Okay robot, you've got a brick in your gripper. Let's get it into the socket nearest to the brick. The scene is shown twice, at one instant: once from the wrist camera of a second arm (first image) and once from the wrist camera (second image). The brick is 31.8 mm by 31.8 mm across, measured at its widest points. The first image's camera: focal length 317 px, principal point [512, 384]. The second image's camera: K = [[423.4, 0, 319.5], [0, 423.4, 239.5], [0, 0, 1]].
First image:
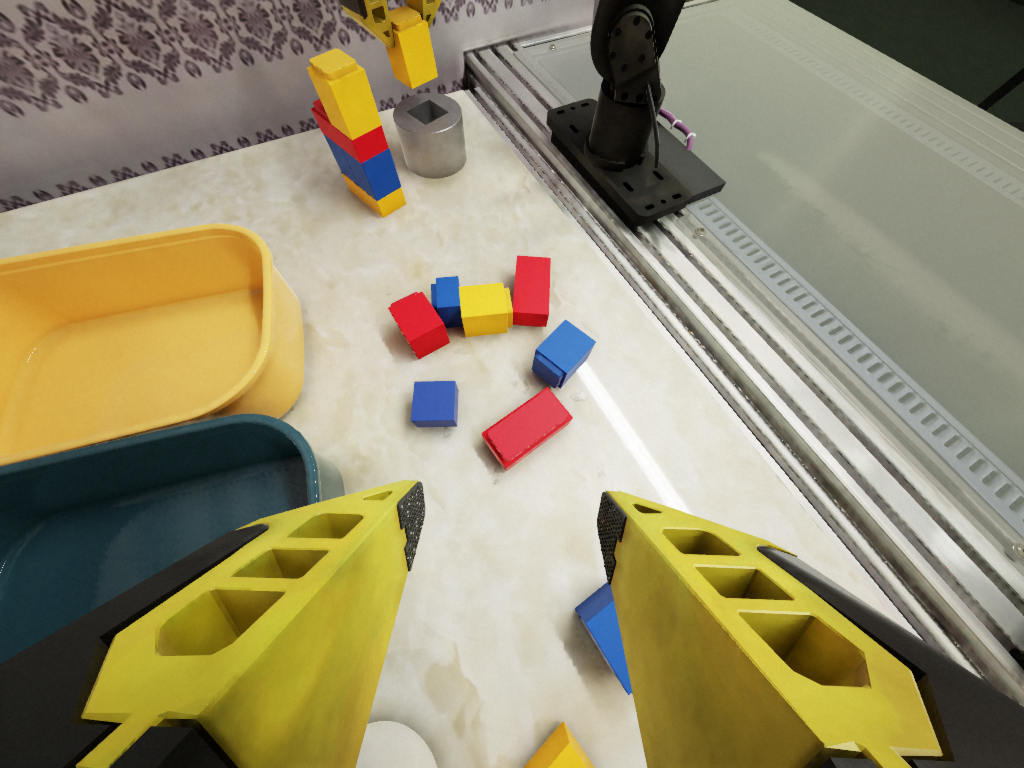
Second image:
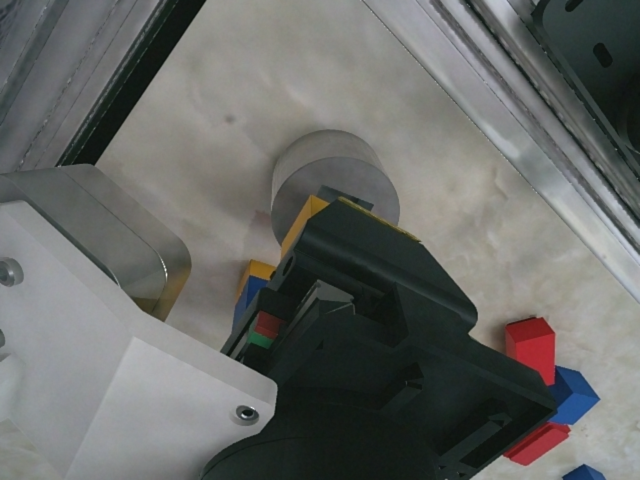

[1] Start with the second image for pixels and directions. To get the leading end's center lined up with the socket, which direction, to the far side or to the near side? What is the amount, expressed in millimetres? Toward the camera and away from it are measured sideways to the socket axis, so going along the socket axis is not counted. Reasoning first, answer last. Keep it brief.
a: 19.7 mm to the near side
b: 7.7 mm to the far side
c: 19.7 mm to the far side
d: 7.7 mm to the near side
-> The second image: leading end at [323, 232], socket at [336, 218]
The first image: leading end at [416, 77], socket at [427, 112]
Let g be the gap along the axis, d the offset away from the second image's camera, and s the offset to the right in the second image
s ≈ -7.8 mm
In the second image it looks 5.6 mm out along the axis: 0.49 g + 0.87 d + 0.03 s = 5.6
In the first image it looks 27.2 mm out along the axis: 0.89 g - 0.42 d - 0.16 s = 27.2
Solving: g = 25.5 mm, d = -7.7 mm
Answer: b
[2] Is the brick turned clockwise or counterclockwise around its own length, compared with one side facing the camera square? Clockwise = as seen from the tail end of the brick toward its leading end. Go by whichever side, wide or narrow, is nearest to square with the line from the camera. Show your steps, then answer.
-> Across its leading end, its midline runs from [295, 219] to [350, 245]
Square to the camera, that would run from [292, 234] to [355, 231]
So it's rolled about 32° clockwise
Answer: clockwise
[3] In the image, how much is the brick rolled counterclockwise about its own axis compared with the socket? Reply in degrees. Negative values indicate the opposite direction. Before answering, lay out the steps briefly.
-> Across its leading end, its midline runs from [295, 219] to [350, 245]
Matched to the socket, that would run from [294, 221] to [351, 243]
So it's rolled about 4° clockwise
Answer: -4
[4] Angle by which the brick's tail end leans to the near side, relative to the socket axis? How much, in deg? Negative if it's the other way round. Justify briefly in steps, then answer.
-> Leading end at [323, 232]
10 mm back along its center line: [324, 243]
If it were straight, that would be at [325, 243]
The difference has a component of 0.0 px to the near side
At about 1.74 px/mm, that's 0.0 / 1.74 = 0.0 mm
Its tail end leans asin(0.0 / 10) = 0° that way
Answer: 0
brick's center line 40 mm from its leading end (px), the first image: [402, 19]
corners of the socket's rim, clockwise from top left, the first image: [405, 111], [429, 99], [448, 112], [425, 125]
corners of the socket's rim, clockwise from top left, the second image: [321, 184], [374, 204], [348, 249], [298, 232]
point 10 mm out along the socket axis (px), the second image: [338, 227]
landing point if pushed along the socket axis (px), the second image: [320, 209]
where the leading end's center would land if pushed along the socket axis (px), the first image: [422, 106]
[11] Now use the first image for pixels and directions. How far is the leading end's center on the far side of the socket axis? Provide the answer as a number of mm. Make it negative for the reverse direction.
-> 10.1
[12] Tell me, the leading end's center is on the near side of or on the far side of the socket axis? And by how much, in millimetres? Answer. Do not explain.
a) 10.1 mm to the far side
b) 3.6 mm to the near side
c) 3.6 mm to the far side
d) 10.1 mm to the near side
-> a
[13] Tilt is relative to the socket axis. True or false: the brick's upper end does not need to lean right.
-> false
